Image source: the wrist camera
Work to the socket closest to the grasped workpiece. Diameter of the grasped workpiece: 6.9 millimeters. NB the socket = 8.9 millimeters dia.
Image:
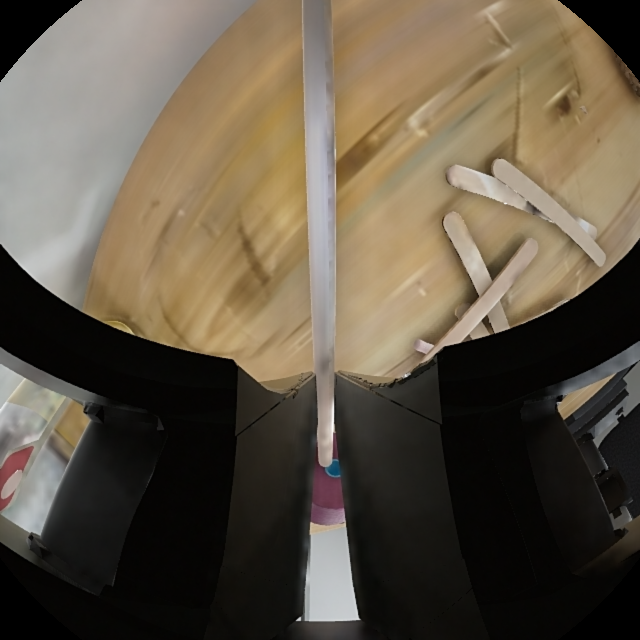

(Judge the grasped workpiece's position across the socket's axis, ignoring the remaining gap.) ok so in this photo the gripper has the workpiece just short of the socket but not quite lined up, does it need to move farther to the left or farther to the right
farther to the right

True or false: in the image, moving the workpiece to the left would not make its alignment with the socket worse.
False

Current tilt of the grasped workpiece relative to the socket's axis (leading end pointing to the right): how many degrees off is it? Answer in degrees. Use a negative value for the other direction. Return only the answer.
7.9

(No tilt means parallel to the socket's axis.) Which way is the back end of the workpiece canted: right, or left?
It's canted left.

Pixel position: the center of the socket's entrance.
(335, 468)

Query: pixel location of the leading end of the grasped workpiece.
(325, 461)

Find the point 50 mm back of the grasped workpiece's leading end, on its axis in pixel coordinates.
(324, 400)

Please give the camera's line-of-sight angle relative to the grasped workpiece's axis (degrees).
27.6°

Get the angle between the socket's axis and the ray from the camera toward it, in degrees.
27.8°

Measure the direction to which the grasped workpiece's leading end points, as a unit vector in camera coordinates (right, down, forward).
[0.02, 0.84, 0.54]

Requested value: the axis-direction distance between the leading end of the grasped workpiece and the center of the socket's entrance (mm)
2 mm

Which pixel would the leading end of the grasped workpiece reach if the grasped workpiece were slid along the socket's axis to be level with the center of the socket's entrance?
(324, 463)
